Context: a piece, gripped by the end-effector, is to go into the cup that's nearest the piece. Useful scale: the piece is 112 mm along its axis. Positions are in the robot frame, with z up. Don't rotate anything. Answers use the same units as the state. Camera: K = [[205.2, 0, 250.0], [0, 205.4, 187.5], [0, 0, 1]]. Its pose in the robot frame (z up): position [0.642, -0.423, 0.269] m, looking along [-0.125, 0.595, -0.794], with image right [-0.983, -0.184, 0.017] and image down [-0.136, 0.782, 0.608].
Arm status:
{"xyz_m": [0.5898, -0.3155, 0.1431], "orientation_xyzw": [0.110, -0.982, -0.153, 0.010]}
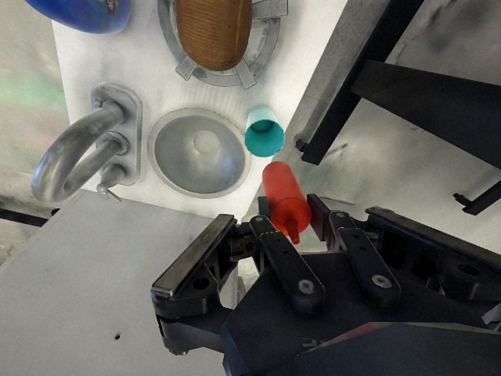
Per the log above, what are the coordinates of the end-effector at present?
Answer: [0.5898, -0.3155, 0.1431]
